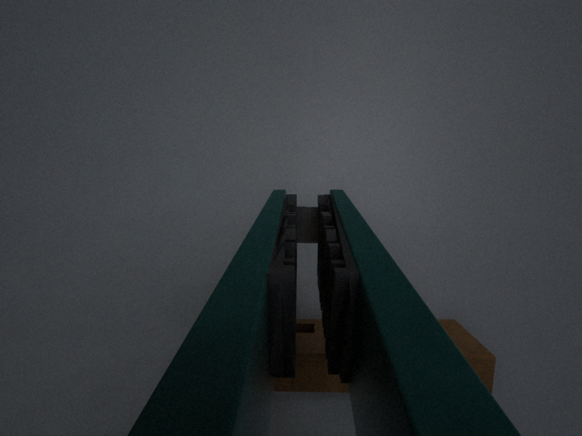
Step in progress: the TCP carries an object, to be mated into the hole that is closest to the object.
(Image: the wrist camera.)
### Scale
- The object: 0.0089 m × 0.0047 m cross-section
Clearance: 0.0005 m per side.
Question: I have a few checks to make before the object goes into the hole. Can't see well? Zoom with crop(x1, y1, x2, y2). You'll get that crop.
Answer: crop(190, 170, 380, 360)
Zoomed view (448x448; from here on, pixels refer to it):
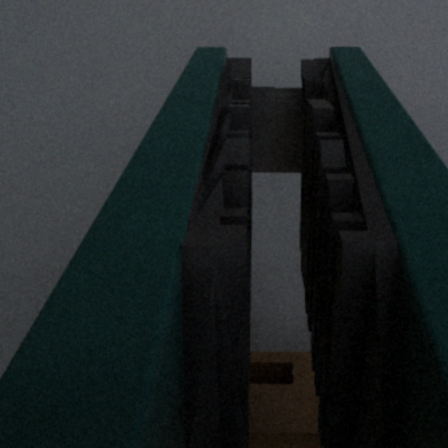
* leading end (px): [273, 164]
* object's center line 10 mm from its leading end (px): [274, 103]
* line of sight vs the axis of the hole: 57 deg
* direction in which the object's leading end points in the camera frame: [0.02, 0.91, 0.42]
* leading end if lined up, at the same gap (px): [257, 168]
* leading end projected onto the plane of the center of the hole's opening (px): [276, 365]
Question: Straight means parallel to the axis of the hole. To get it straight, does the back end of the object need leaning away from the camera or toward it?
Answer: Away from the camera
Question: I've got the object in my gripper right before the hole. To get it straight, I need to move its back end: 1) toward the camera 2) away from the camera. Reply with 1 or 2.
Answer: 2
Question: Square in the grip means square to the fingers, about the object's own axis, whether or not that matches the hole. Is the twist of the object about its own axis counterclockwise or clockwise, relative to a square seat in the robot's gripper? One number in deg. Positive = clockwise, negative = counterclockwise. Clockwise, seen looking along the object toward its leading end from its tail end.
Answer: 0
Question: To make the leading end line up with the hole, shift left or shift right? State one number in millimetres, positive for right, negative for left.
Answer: -2.4
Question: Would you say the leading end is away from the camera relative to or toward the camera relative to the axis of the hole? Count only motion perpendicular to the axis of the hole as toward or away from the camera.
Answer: away
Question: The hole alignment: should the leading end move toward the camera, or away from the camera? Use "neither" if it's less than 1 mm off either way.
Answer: toward
